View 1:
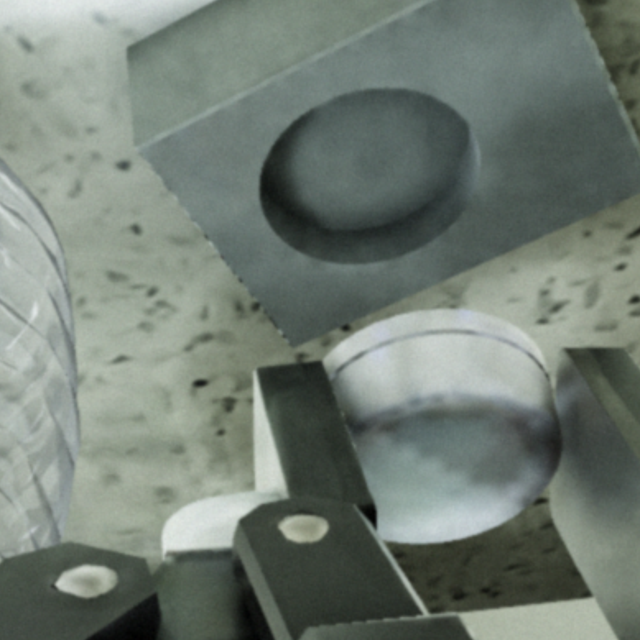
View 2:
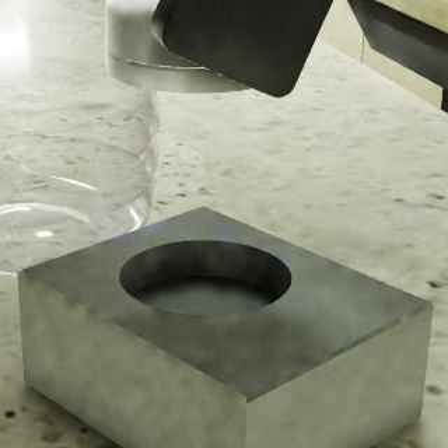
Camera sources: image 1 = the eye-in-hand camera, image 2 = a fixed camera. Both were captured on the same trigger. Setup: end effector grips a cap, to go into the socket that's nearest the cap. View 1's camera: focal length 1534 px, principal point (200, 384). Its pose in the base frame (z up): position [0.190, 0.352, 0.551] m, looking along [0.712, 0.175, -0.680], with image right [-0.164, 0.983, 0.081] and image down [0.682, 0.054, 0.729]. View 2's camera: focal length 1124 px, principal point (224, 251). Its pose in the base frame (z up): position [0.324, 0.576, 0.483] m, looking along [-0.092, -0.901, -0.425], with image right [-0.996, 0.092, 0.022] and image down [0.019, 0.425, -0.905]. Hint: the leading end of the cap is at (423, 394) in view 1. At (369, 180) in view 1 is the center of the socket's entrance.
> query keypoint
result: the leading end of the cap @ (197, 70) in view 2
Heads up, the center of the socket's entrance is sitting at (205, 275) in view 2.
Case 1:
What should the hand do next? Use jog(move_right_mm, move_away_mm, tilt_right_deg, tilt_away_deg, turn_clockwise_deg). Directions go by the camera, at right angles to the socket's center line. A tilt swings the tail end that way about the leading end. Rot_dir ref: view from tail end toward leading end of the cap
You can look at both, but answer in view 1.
jog(-0.2, -2.1, 0, 0, 0)

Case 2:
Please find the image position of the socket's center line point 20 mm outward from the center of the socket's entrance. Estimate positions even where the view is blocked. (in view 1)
(395, 287)

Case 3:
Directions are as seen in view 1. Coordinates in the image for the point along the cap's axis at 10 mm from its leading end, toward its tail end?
(439, 461)

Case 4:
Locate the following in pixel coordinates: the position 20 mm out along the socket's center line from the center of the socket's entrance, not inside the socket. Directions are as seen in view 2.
(207, 164)

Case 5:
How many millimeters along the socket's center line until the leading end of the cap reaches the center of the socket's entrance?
36 mm

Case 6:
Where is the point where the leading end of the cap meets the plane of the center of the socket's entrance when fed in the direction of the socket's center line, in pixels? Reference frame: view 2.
(195, 278)

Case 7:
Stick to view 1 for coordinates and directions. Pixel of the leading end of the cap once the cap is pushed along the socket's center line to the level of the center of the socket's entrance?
(374, 192)
